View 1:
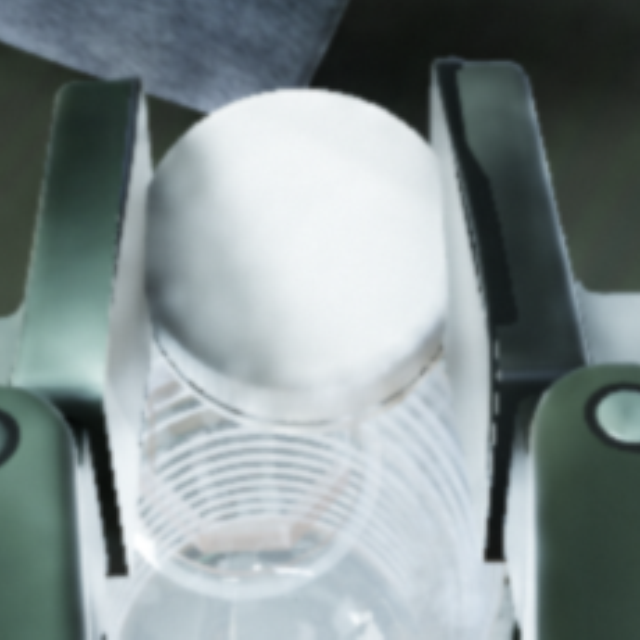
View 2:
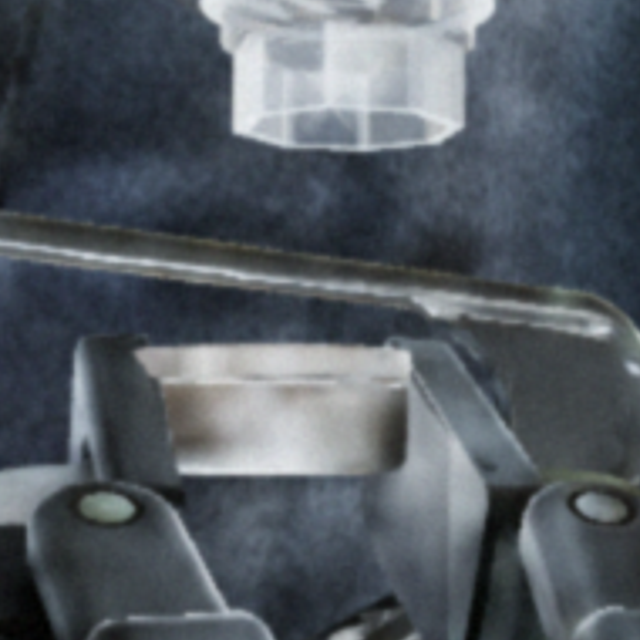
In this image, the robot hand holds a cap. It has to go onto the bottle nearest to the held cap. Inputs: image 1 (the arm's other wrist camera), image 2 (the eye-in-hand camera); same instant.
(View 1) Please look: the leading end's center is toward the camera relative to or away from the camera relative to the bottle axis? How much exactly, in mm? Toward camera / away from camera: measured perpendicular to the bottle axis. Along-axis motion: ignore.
6.3 mm away

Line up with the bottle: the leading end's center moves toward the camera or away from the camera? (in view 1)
toward
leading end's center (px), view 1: x=302, y=282
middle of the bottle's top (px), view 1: x=241, y=426
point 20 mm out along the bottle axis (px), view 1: x=234, y=360
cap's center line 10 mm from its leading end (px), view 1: x=300, y=238
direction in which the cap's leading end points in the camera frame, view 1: [0.01, 0.42, 0.91]
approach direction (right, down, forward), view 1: [-0.01, 0.42, 0.91]
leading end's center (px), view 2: x=269, y=352
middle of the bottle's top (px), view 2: x=347, y=129
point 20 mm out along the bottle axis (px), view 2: x=346, y=331
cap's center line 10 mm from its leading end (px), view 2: x=269, y=452
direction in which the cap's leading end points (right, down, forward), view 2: [0.01, -0.99, 0.10]
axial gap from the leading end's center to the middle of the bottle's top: 21.9 mm
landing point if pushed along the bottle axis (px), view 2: x=273, y=137
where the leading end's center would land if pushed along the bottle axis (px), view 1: x=301, y=362
